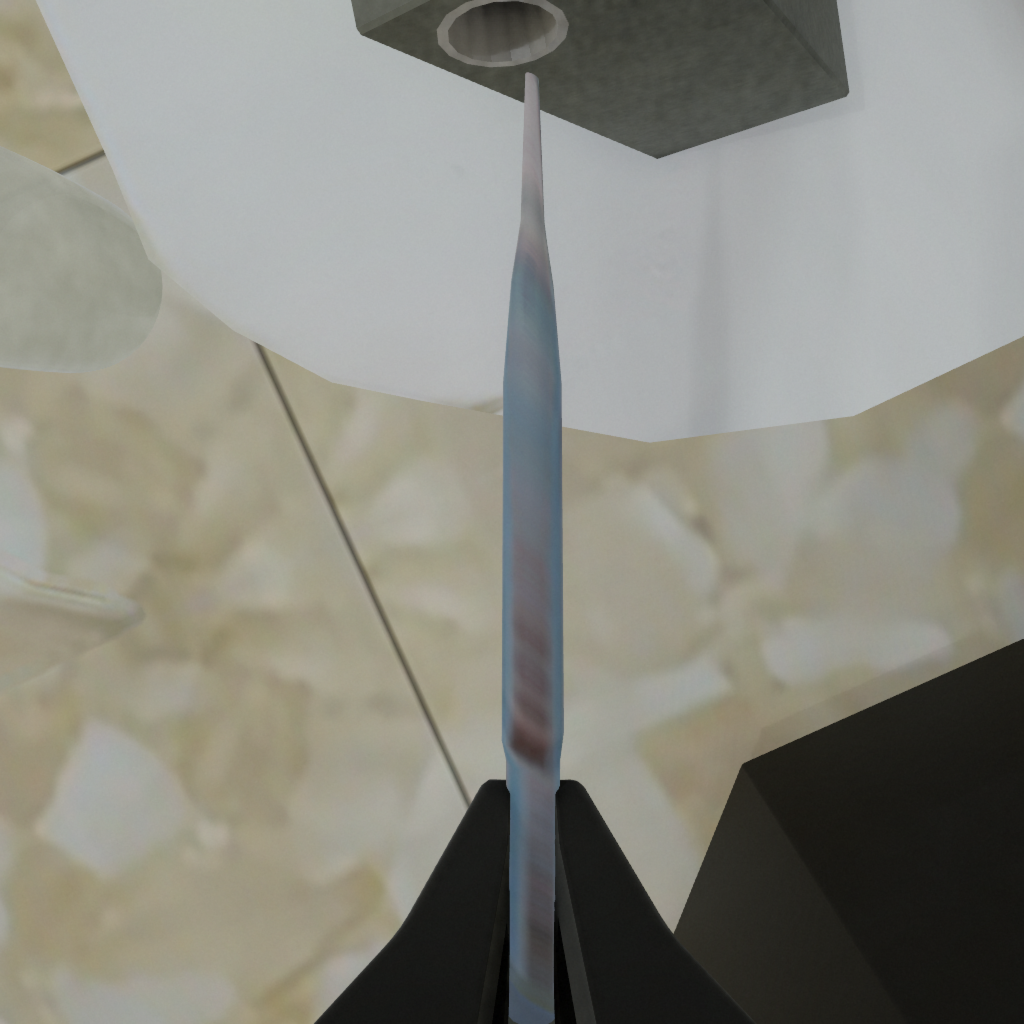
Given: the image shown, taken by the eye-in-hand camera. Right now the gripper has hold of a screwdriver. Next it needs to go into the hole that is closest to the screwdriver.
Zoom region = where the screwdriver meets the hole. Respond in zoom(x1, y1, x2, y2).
zoom(250, 0, 830, 580)
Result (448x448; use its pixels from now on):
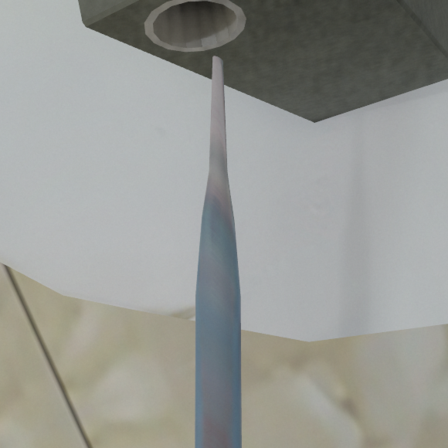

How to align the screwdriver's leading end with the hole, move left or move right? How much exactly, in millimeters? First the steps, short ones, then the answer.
Leading end at (217, 59), hole at (196, 26)
Gap along the axis ≈ 4.2 mm
Pushed straight in, it lands at (212, 27)
Its miss has a component of 15.8 px right
Scale that way ≈ 7.45 px/mm
Offset = 15.8 / 7.45 = 2.1 mm
=> Left, 2.1 mm

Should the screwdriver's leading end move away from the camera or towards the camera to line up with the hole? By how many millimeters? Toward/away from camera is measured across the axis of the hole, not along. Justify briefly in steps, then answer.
Leading end at (217, 59), hole at (196, 26)
Gap along the axis ≈ 4.2 mm
Pushed straight in, it lands at (212, 27)
Its miss has a component of 5.0 px away from the camera
Scale that way ≈ 3.07 px/mm
Offset = 5.0 / 3.07 = 1.6 mm
=> Towards, 1.6 mm

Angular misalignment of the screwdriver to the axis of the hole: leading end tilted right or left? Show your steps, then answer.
Leading end at (217, 59)
50 mm back along its center line: (217, 422)
If it were straight, that would be at (280, 416)
The difference has a component of 62.6 px left
At about 6.95 px/mm, that's 62.6 / 6.95 = 9.0 mm
Its back end leans asin(9.0 / 50) = 10° that way, so its leading end points right
=> Right
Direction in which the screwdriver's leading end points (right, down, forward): [0.00, -0.99, -0.11]
